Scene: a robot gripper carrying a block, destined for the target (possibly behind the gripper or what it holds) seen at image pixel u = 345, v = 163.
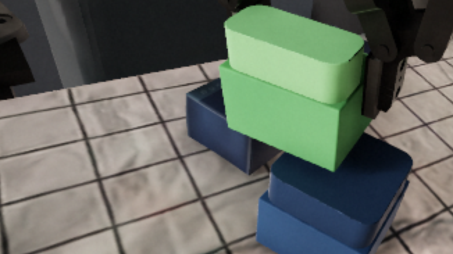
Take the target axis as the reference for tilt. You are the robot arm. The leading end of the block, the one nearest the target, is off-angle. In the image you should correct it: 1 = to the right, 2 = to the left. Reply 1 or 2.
2

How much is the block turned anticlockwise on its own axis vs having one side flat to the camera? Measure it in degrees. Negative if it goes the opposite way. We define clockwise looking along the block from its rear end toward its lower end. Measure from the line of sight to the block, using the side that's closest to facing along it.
-29

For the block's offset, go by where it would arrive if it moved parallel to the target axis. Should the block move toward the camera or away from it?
toward

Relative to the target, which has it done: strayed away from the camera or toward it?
away
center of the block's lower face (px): (310, 115)
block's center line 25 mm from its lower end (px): (311, 77)
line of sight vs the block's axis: 50°
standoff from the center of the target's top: 0.0064 m
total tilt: 6°
